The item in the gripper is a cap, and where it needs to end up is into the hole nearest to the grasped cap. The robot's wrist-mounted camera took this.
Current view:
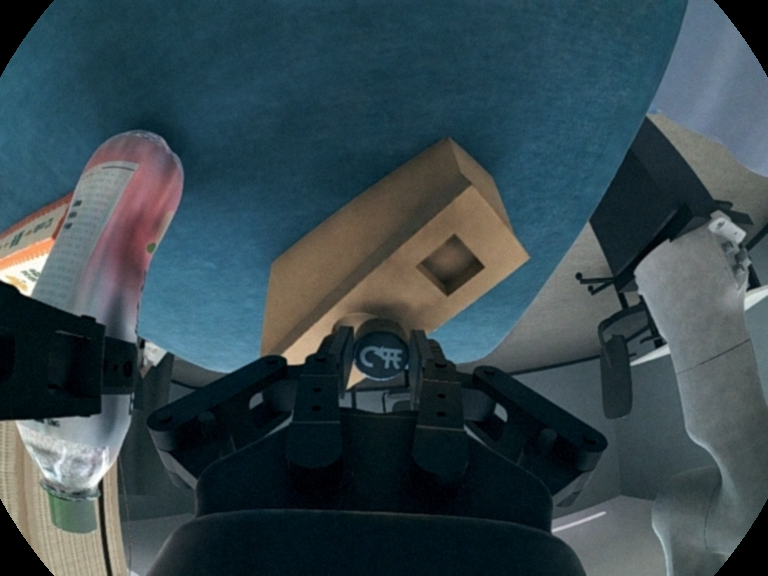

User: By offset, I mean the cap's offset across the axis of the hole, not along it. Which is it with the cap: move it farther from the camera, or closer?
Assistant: Move it farther from the camera, 2.7 mm.

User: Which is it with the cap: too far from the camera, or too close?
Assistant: Too close to the camera, 2.7 mm.

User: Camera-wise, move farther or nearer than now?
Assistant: Farther

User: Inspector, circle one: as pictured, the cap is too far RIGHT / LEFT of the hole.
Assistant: Right

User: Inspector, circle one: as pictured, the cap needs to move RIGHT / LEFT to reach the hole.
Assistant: Left

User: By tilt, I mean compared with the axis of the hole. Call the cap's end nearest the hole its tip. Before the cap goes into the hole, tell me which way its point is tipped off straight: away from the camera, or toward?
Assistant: Away

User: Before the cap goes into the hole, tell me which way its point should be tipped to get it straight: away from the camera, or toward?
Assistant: Toward
